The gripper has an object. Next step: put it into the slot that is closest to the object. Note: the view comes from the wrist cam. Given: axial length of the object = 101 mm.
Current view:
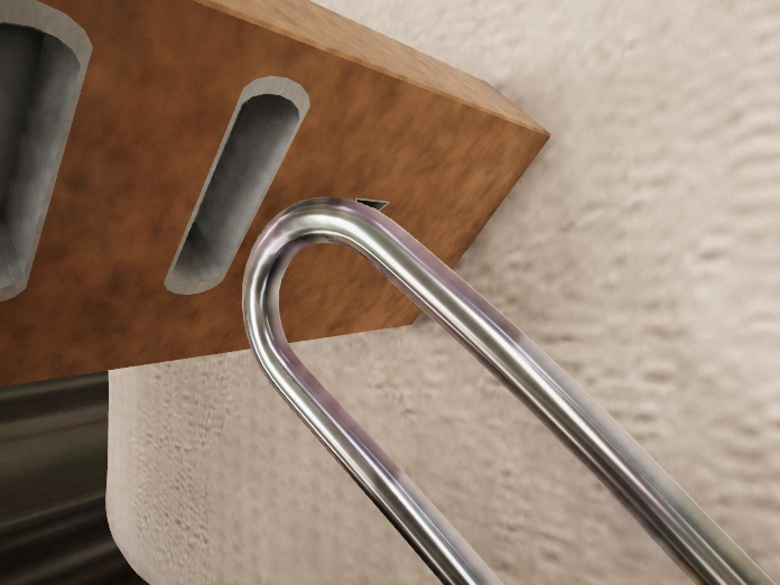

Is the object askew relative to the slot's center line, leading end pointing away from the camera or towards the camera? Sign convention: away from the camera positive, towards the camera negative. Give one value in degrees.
-11.7
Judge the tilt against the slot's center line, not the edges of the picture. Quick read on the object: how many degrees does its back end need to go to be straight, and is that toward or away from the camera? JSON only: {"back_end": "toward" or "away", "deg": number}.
{"back_end": "toward", "deg": 11.7}
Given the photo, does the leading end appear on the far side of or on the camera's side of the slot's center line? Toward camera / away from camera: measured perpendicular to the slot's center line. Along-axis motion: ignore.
camera's side
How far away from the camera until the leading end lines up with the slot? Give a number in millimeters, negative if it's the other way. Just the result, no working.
+4
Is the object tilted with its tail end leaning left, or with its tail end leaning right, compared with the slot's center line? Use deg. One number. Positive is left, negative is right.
-8.9
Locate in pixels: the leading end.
[258, 239]
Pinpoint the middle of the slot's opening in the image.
[233, 198]
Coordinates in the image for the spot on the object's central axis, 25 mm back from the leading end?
[386, 376]
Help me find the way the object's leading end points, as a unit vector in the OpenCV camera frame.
[-0.69, -0.67, 0.26]
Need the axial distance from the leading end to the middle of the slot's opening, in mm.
13
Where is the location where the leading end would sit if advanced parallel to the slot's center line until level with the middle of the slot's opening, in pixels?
[221, 181]
